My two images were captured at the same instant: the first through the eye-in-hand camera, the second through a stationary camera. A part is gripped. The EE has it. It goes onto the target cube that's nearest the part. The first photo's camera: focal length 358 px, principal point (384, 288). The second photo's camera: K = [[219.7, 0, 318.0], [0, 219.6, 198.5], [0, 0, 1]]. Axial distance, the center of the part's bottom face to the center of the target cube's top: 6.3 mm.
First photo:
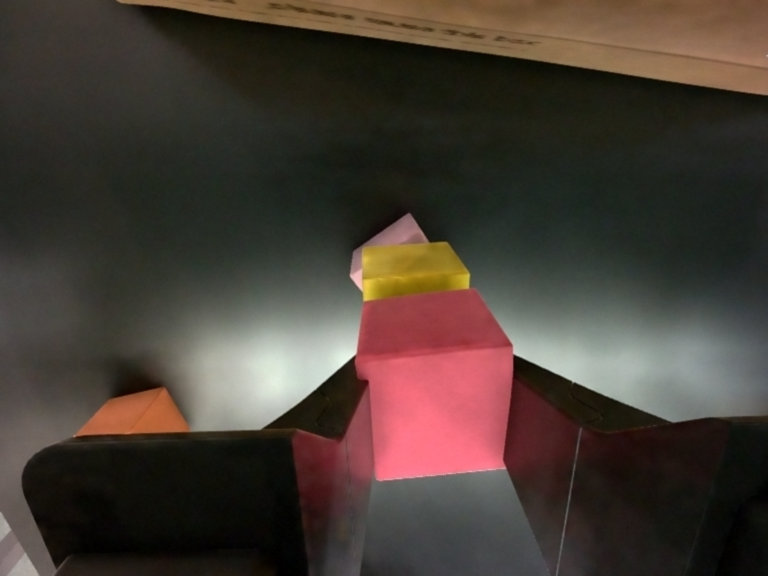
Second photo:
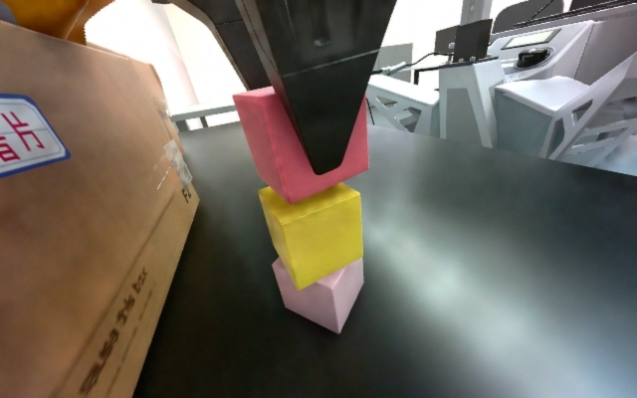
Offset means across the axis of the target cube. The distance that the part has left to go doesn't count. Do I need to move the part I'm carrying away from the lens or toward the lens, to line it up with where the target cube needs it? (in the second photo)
I need to move it toward the lens.
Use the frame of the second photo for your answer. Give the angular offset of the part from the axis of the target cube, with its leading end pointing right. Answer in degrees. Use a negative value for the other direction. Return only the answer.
+1.3
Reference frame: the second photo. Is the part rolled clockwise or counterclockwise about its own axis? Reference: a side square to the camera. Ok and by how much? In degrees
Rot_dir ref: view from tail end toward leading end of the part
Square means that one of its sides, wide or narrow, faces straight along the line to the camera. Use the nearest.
25.4° counterclockwise
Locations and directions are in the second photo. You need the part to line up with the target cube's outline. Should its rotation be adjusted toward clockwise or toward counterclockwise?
It should be adjusted toward clockwise.
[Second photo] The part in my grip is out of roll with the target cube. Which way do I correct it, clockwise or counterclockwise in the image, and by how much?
Clockwise, by 3.9°.
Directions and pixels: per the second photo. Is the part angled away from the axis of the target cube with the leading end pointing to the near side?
No
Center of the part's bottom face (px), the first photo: (423, 343)
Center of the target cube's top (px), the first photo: (416, 323)
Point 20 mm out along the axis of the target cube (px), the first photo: (426, 357)
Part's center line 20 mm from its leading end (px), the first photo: (430, 381)
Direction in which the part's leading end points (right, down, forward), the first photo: [0.00, -0.36, 0.93]
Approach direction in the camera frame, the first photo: [-0.05, -0.40, 0.92]
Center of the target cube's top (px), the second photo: (304, 190)
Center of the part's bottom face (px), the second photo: (310, 173)
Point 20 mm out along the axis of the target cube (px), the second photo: (296, 145)
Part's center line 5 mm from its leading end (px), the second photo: (308, 163)
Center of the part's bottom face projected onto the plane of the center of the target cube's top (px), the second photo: (312, 186)
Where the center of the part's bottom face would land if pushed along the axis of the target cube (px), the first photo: (420, 333)
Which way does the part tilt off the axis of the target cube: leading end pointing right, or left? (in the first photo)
Right
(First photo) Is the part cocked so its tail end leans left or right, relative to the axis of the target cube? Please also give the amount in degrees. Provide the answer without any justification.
1.8° left
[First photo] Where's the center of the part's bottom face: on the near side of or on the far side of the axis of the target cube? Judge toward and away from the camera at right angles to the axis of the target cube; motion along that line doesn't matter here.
Far side
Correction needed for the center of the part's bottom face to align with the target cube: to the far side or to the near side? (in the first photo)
Near side
